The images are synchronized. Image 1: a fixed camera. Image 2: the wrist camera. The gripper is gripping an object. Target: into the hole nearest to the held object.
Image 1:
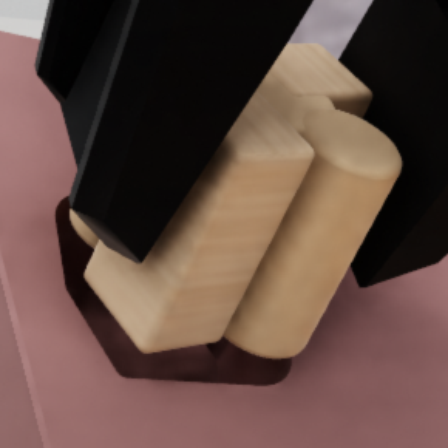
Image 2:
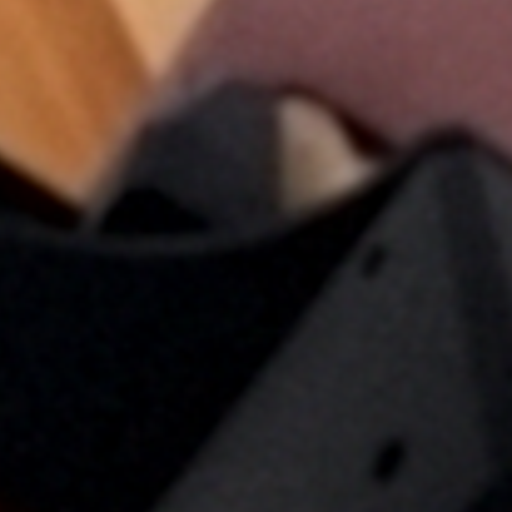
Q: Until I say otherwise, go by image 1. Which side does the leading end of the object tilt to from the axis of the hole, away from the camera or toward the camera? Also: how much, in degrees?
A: Toward, 4°
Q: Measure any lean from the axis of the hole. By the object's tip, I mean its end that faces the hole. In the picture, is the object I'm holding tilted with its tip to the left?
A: No
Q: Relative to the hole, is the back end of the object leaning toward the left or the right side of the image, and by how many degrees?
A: Toward the left side, 5 degrees
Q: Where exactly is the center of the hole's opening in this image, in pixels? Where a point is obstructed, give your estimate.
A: (178, 288)
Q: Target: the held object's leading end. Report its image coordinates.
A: (190, 279)
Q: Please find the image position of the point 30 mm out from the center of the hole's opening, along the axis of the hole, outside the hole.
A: (303, 92)
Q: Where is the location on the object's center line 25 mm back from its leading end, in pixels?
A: (278, 101)
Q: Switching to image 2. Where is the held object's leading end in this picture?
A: (303, 229)
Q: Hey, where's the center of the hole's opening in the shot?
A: (301, 219)
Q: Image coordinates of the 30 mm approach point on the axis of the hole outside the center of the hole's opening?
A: (315, 322)
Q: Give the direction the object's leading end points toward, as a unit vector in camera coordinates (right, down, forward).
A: [-0.03, -0.12, 0.99]
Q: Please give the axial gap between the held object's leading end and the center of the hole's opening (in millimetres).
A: 2 mm
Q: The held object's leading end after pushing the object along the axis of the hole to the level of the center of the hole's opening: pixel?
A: (302, 223)
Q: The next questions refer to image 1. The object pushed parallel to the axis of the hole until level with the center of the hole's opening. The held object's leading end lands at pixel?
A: (183, 291)
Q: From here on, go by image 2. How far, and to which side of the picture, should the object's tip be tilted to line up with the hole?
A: 2° to the right
